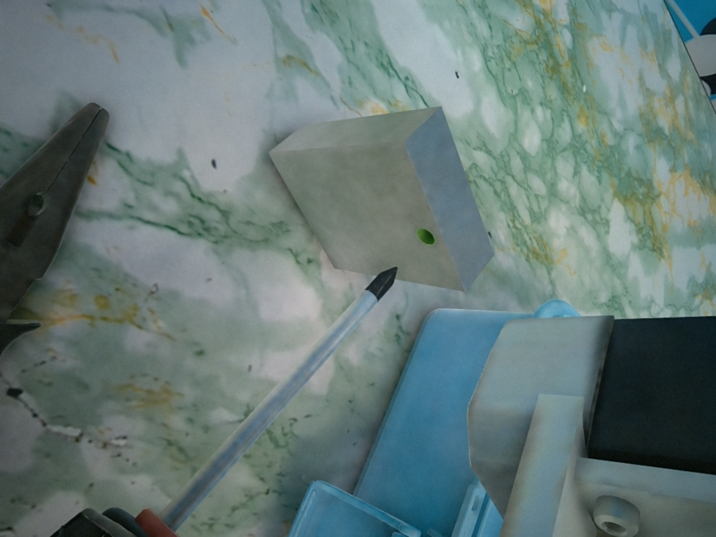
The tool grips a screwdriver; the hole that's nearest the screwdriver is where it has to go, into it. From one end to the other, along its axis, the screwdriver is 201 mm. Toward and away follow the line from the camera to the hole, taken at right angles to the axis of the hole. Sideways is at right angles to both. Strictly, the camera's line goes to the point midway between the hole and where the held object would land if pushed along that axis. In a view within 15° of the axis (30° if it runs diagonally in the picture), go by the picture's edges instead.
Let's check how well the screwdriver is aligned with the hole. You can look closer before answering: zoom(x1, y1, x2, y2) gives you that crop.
zoom(340, 210, 450, 320)
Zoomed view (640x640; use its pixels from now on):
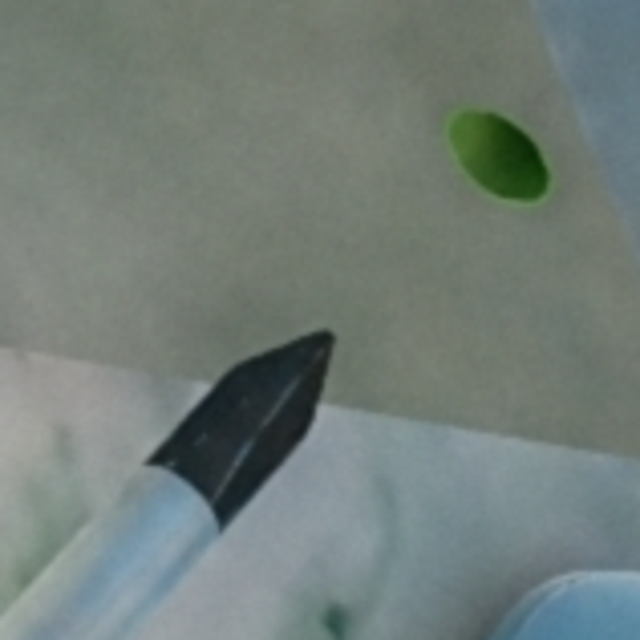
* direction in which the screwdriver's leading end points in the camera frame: [0.61, -0.63, 0.48]
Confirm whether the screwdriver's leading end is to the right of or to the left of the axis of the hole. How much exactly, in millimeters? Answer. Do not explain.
0.6 mm left
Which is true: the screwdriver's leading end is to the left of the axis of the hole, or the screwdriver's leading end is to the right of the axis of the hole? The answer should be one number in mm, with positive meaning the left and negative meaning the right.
0.6
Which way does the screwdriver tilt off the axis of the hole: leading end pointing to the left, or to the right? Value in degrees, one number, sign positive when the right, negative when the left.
1
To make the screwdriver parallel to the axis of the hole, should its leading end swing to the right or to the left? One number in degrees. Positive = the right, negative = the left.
-1
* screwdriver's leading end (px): [328, 335]
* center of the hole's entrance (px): [498, 156]
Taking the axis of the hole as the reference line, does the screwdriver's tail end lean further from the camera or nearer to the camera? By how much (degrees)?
1° nearer
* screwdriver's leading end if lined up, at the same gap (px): [380, 291]
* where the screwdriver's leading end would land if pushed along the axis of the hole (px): [444, 203]
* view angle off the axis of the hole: 54°
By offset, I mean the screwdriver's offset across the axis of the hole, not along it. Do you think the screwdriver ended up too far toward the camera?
No
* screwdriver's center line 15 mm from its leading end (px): [176, 504]
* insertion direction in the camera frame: [0.60, -0.65, 0.47]
